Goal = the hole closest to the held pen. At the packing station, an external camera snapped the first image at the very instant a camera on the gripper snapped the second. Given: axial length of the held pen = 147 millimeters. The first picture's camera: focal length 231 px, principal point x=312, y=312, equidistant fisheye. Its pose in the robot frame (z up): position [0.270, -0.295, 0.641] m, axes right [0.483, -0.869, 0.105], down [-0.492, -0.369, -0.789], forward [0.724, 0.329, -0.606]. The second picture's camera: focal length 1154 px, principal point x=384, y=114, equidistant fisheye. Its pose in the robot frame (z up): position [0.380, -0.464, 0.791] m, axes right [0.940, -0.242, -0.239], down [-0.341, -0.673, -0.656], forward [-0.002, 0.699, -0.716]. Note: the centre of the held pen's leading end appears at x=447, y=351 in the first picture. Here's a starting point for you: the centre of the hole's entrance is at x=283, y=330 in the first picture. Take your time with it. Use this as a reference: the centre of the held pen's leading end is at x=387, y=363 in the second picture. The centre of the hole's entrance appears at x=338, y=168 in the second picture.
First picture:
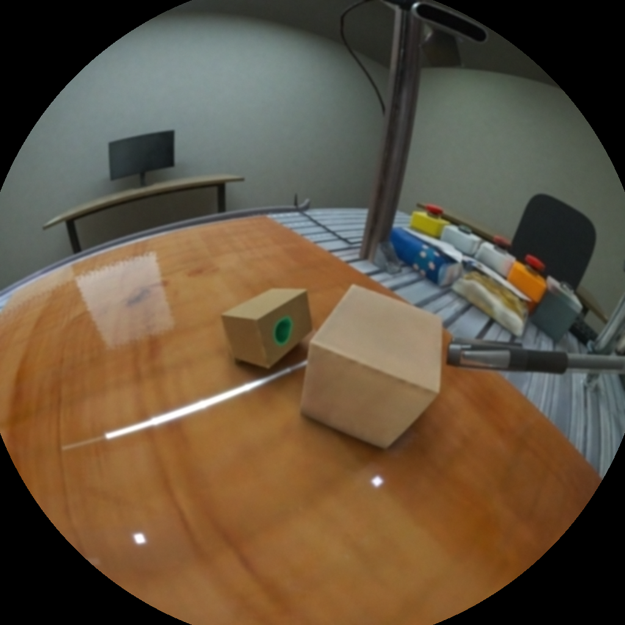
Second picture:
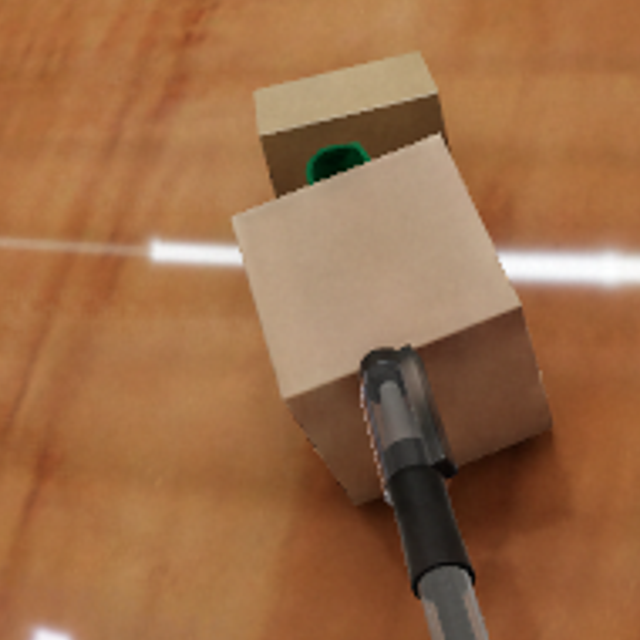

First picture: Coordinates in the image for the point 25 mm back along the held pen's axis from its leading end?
x=495, y=355
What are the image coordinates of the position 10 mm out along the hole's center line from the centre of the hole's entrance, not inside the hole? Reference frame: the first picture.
x=296, y=332
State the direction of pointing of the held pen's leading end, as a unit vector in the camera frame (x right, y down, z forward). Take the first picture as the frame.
[-0.86, -0.07, 0.50]
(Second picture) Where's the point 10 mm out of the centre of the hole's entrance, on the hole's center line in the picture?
x=342, y=184
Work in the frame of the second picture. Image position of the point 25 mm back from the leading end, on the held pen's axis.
x=407, y=434
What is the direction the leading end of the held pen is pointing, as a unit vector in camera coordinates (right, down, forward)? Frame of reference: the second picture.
[-0.16, -0.41, 0.90]
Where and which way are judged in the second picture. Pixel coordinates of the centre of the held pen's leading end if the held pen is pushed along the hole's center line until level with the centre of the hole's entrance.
x=338, y=168
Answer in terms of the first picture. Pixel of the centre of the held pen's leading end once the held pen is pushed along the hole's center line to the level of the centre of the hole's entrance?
x=283, y=330
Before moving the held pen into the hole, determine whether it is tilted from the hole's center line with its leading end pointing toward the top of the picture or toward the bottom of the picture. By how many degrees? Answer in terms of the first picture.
0°
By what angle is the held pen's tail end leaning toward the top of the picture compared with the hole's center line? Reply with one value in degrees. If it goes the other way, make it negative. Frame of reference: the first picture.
0
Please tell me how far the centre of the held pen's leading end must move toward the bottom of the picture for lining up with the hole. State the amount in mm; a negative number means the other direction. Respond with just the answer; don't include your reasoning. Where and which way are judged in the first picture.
0.0
